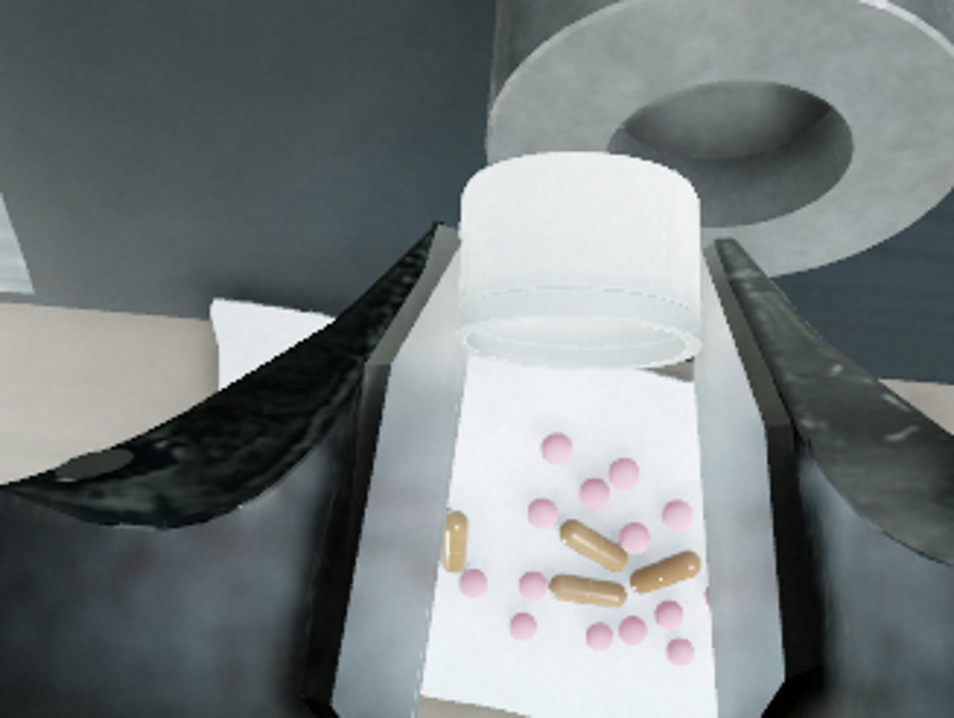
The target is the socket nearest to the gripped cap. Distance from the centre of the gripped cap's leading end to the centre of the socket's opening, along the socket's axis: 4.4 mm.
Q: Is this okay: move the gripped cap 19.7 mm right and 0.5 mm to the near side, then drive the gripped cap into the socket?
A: No. Swing the gripped cap's back end 14 deg to the near side, pivoting on its leading end. Then make that move, and guide it straight in.

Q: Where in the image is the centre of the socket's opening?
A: (727, 161)

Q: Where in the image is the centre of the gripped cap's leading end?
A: (580, 193)

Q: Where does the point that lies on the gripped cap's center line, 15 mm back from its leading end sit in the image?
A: (576, 301)

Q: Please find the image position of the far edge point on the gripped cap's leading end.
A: (588, 231)

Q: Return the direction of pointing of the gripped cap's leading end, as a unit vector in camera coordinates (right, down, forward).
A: [0.04, -0.95, 0.30]

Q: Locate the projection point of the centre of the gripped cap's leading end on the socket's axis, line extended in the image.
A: (728, 187)

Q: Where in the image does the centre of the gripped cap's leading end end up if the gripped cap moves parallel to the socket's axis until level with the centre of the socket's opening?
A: (580, 167)

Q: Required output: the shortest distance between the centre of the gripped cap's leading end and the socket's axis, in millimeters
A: 19.7
